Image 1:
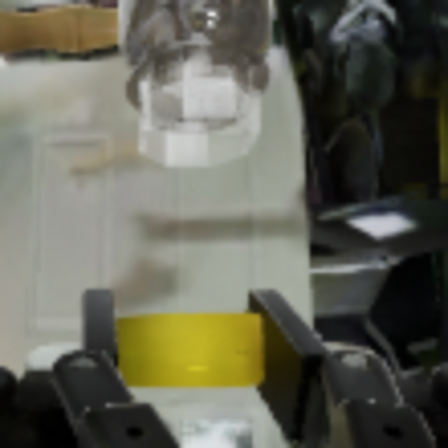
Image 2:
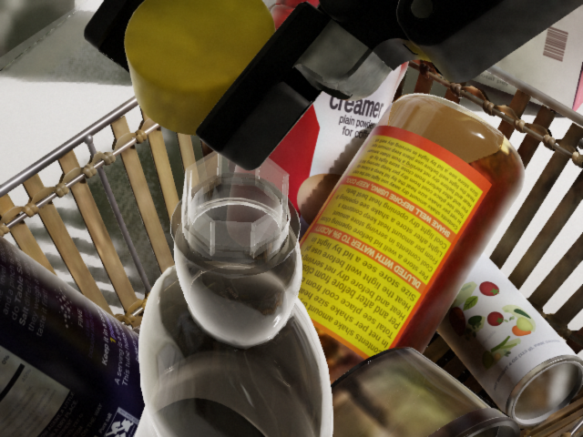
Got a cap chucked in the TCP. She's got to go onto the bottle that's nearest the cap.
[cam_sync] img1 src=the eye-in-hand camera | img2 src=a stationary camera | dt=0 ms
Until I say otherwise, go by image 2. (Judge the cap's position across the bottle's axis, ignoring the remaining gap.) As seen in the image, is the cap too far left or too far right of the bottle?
Too far left
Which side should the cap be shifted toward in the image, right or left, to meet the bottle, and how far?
Right, 7.3 mm
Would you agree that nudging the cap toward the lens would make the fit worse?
Yes
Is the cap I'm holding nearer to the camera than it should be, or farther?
It's nearer than it should be.
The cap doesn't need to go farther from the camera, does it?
Yes, it does.
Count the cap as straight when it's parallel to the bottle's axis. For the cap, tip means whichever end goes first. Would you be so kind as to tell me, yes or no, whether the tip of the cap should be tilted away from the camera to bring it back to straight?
No
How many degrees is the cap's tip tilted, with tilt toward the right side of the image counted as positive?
5°
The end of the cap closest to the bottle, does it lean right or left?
It leans right.
